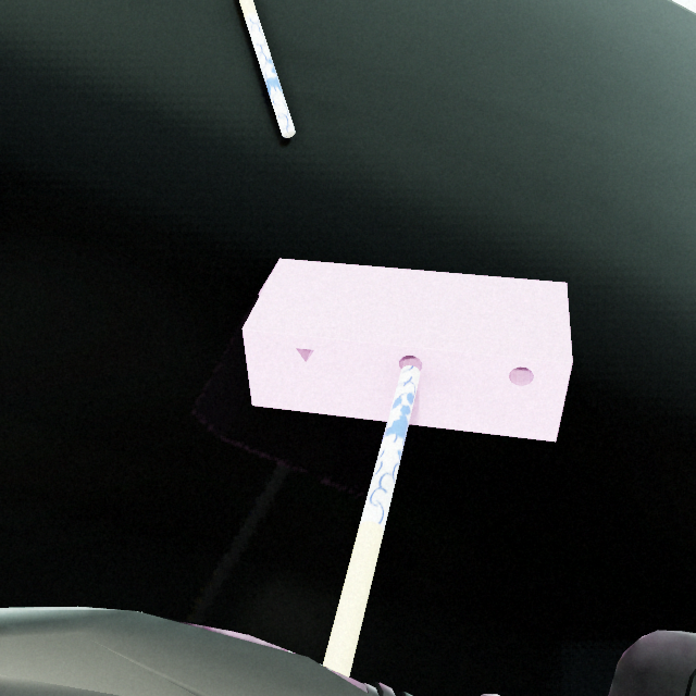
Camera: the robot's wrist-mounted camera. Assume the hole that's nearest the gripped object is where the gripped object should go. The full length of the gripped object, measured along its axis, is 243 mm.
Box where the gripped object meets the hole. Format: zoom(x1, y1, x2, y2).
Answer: zoom(350, 320, 460, 430)
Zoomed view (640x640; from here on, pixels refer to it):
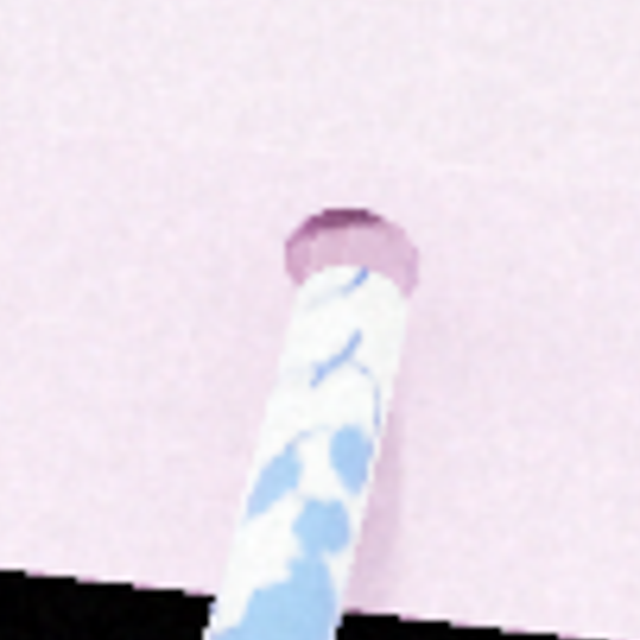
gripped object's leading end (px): x=354, y=302
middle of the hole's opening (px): x=352, y=262
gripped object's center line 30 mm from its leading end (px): x=275, y=618
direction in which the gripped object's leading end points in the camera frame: [0.22, -0.59, 0.78]
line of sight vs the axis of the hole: 39°
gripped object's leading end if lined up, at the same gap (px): x=349, y=273
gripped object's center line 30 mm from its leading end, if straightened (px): x=289, y=621
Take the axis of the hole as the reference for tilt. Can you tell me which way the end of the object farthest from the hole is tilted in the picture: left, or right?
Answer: Left
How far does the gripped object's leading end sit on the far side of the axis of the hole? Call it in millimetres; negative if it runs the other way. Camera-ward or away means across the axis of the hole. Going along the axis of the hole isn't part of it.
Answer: 2.2
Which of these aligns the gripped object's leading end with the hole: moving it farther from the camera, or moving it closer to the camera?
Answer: closer
